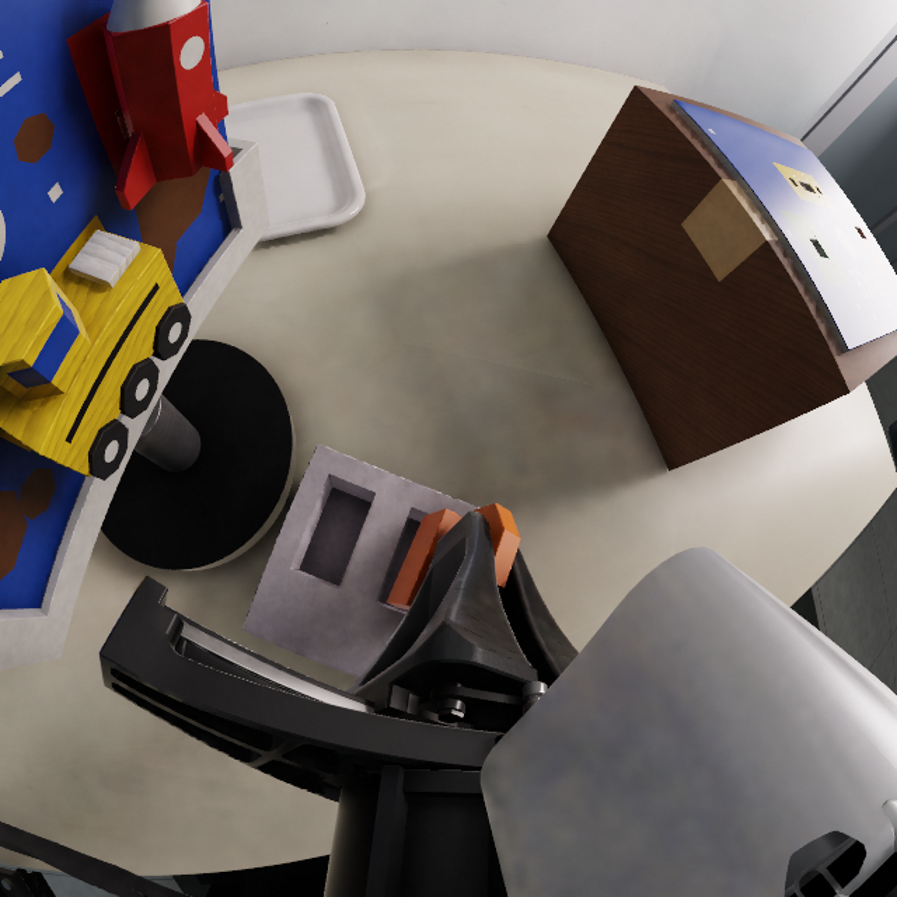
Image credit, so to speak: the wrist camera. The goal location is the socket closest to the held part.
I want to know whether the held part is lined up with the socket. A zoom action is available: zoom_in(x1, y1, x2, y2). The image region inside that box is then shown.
zoom_in(320, 420, 550, 650)
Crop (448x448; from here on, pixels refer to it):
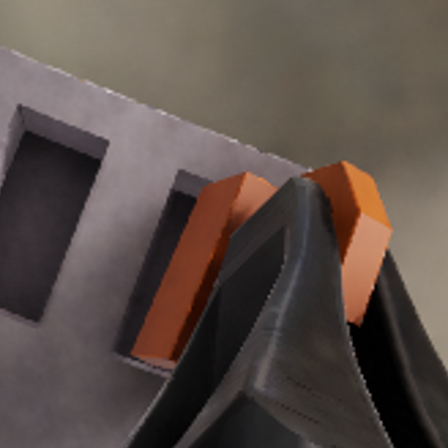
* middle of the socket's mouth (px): (191, 279)
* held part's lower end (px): (202, 286)
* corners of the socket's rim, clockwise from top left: (178, 168), (271, 203), (205, 391), (108, 356)
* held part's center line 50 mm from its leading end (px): (329, 272)
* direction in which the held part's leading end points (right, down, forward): [-0.46, 0.28, 0.85]
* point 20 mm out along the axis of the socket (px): (205, 277)
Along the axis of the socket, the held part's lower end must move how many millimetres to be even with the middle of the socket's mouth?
Can't tell exactly when looking along the axis: about 0 to 14 mm. A look from the side would settle it.
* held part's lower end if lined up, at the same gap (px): (194, 279)
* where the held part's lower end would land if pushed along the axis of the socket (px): (199, 287)
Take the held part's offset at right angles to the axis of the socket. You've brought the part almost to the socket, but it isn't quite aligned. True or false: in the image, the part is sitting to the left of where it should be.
False
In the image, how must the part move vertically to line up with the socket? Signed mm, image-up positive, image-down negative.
+1.6 mm
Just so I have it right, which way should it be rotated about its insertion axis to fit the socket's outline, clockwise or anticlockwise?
Anticlockwise
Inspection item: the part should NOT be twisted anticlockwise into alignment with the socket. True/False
False
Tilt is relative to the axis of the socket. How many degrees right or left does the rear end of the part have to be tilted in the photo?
16° left.
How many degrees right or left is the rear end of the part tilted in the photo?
16° right.
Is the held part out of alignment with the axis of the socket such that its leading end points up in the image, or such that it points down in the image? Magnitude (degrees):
down, 2°
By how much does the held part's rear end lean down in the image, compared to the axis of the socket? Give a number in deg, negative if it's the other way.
-2
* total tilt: 16°
